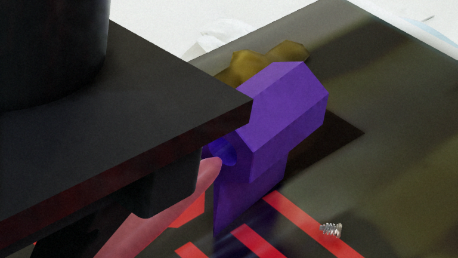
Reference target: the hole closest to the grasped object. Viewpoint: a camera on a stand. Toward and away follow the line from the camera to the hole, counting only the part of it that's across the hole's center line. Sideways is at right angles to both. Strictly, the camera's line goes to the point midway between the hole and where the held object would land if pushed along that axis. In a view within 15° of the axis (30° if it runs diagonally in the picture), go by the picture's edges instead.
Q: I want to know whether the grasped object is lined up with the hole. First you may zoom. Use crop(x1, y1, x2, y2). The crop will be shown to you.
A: crop(180, 90, 280, 190)
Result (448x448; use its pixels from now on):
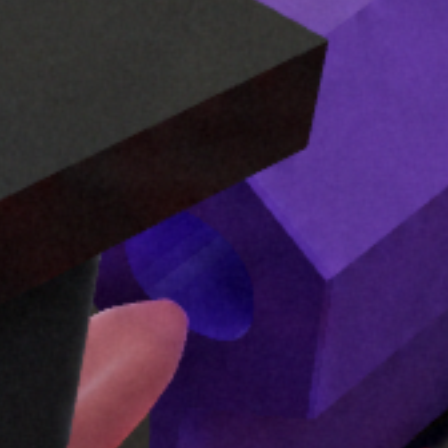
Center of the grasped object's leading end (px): [174, 313]
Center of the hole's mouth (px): [188, 270]
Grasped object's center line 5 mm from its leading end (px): [129, 352]
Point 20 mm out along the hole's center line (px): [8, 408]
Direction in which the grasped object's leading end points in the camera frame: [0.65, -0.54, 0.54]
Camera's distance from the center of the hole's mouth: 29.9 cm
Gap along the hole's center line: 5 mm
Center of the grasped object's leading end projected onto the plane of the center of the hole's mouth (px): [222, 276]
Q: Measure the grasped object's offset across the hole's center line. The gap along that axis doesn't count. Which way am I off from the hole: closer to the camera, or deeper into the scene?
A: Closer to the camera.
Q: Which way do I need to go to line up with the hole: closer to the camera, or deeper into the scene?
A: Deeper into the scene.
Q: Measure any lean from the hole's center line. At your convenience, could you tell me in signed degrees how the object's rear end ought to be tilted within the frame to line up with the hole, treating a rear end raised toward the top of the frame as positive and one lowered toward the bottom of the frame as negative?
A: +3°
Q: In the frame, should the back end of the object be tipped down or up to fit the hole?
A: up
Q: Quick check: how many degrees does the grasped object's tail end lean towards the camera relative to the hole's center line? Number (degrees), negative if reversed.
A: -5
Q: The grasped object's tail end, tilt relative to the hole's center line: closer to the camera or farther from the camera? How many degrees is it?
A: Farther, 5°
